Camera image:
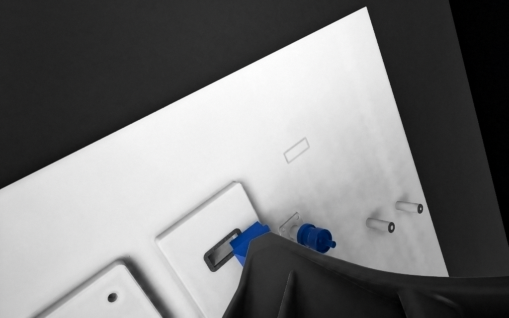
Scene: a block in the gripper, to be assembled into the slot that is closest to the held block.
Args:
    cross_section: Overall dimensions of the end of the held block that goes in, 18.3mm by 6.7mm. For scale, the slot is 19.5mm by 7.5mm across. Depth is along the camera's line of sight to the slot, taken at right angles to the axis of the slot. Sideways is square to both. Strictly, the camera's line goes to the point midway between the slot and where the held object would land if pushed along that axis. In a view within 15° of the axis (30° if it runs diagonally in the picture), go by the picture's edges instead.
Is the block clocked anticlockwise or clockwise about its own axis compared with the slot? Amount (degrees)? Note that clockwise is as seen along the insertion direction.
5 degrees anticlockwise
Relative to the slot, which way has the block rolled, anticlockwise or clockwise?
anticlockwise
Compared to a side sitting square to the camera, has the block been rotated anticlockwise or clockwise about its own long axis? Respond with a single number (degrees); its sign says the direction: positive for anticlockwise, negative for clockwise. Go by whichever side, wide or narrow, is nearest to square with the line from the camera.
-7
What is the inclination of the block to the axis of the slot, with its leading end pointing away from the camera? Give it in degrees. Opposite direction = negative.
+3
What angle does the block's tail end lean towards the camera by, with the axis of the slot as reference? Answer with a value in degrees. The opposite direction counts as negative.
+3
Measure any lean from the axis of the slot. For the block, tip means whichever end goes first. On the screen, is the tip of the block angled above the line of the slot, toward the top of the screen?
Yes
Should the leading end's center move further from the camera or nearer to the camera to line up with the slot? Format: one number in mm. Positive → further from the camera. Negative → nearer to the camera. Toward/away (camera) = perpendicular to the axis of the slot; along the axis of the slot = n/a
-6.1
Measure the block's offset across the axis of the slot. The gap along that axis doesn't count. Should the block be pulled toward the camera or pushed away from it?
pulled
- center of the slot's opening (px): [225, 249]
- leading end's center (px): [246, 236]
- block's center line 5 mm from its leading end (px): [250, 240]
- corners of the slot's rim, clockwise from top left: [207, 256], [236, 232], [243, 243], [214, 268]
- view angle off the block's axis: 33 degrees
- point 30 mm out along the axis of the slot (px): [259, 268]
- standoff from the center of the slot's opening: 2.9 mm
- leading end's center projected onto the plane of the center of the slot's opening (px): [243, 235]
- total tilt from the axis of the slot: 14 degrees
